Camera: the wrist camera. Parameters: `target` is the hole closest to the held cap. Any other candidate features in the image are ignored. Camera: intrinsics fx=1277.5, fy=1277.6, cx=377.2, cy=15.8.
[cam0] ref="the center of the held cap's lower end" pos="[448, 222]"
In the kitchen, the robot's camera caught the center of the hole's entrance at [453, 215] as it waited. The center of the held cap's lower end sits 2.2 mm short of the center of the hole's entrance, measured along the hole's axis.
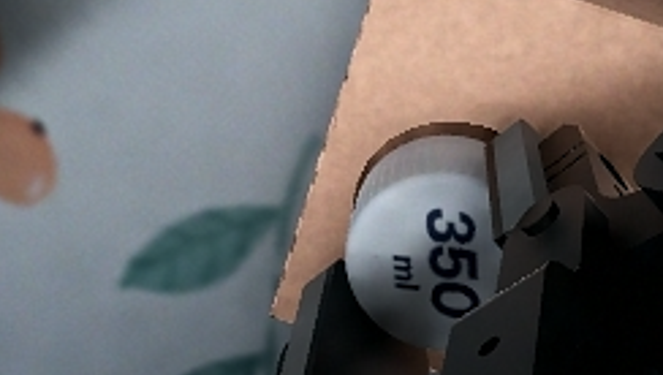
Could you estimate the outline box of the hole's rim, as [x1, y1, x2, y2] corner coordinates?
[352, 121, 555, 305]
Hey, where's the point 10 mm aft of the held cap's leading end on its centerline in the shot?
[445, 252]
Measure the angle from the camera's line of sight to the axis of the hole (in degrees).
27.0
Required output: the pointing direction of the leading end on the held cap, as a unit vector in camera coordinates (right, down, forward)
[0.10, -0.30, 0.95]
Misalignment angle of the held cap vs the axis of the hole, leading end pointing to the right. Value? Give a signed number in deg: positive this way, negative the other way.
-1.5
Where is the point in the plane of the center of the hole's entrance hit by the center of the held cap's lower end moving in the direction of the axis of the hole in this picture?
[449, 215]
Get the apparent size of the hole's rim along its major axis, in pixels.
204
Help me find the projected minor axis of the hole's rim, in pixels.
182
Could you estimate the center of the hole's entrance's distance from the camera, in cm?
20.5 cm
